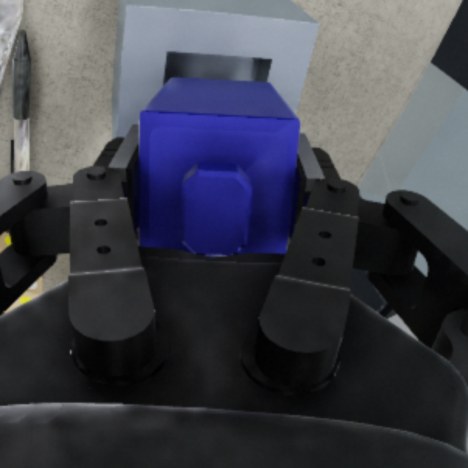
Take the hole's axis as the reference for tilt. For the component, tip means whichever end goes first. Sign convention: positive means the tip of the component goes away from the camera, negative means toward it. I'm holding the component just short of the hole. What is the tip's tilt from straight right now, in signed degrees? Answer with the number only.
23

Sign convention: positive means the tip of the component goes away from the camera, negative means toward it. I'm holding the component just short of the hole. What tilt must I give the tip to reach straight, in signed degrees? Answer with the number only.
-23

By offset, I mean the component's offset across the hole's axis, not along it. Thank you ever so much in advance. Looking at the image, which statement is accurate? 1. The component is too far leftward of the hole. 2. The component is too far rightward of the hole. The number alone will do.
1

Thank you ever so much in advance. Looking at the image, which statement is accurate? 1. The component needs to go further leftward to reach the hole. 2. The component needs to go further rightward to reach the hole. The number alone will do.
2

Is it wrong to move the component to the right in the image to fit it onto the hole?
No

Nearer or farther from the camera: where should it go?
nearer

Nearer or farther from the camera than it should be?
farther

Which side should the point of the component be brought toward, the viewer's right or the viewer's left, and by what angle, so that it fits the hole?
The viewer's left, 5°

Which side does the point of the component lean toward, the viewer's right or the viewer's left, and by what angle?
The viewer's right, 5°

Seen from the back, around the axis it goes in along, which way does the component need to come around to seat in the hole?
Clockwise

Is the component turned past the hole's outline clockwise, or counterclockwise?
counterclockwise

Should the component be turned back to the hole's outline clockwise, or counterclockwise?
clockwise
